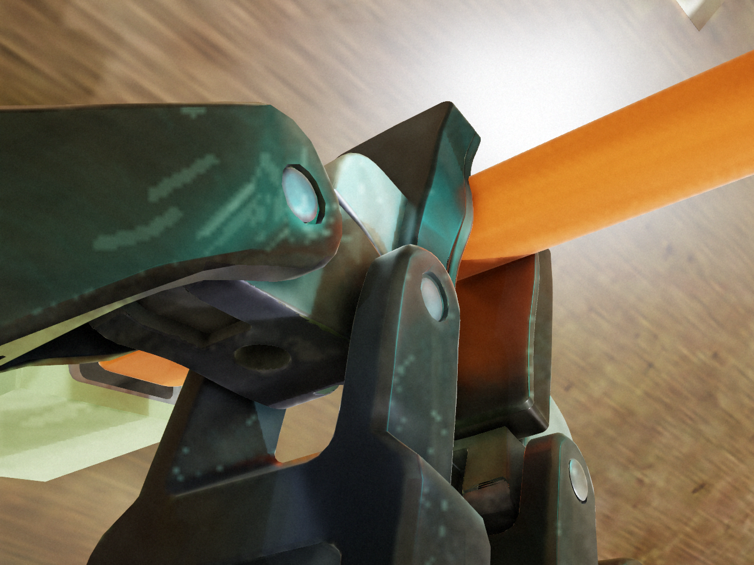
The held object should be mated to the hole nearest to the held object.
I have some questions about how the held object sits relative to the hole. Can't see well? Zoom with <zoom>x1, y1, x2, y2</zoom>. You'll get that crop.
<zoom>60, 300, 210, 450</zoom>
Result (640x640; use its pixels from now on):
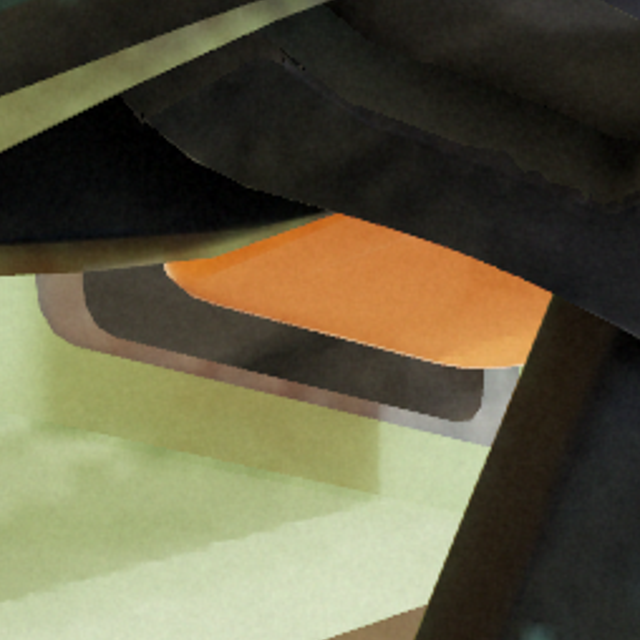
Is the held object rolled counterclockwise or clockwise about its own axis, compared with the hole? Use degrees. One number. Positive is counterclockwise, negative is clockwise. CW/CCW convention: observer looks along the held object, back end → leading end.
-1
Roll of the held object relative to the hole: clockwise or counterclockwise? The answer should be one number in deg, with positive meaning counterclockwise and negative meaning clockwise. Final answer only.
-1
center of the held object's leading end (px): (319, 280)
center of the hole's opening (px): (295, 296)
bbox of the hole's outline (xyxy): [80, 149, 484, 429]
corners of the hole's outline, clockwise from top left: (87, 149), (481, 268), (484, 429), (80, 328)
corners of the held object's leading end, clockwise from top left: (147, 167), (482, 265), (479, 385), (137, 297)
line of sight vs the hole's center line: 46°
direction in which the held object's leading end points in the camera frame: [-0.81, 0.32, 0.49]
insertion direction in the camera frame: [-0.84, 0.34, 0.43]
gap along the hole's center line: 1.6 mm
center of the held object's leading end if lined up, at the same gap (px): (321, 285)
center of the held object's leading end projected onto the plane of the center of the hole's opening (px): (294, 291)
